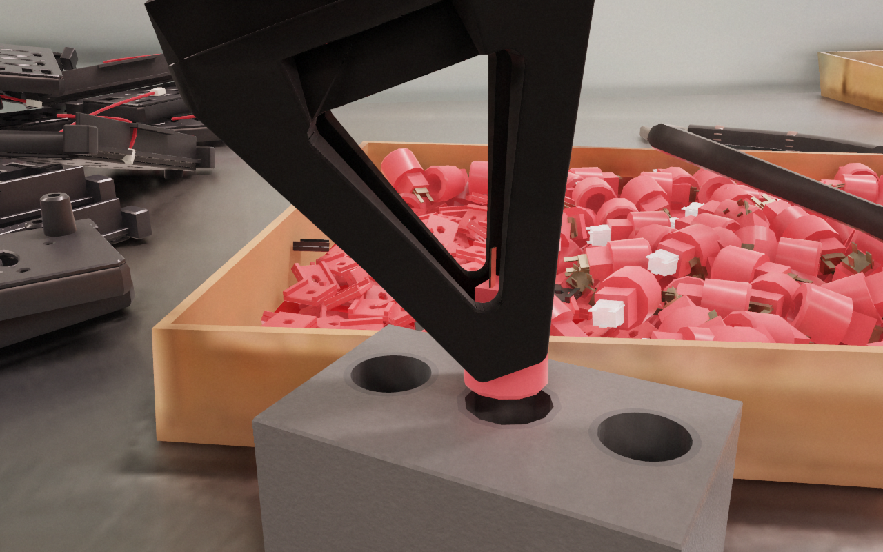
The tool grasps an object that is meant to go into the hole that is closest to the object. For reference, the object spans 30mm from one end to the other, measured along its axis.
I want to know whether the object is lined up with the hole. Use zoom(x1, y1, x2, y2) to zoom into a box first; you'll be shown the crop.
zoom(450, 290, 630, 470)
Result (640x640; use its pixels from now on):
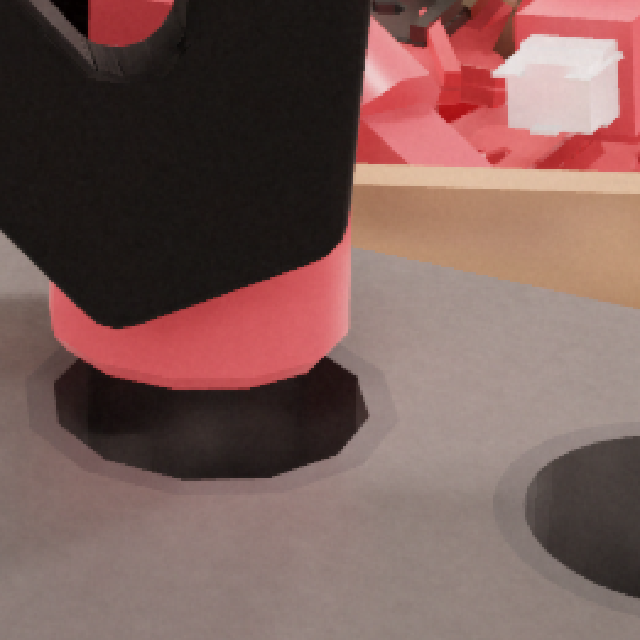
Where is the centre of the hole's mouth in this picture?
[209, 399]
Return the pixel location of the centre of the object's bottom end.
[196, 334]
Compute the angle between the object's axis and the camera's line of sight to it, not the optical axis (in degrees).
66.9 deg
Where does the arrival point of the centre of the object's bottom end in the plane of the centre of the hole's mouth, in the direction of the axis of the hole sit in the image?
[196, 364]
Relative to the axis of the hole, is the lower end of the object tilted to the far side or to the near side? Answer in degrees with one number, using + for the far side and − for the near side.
-4.8
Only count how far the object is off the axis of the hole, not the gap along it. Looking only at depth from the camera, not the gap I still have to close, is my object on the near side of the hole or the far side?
It's on the far side.
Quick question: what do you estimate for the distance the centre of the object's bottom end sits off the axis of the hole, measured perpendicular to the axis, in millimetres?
4.2 mm
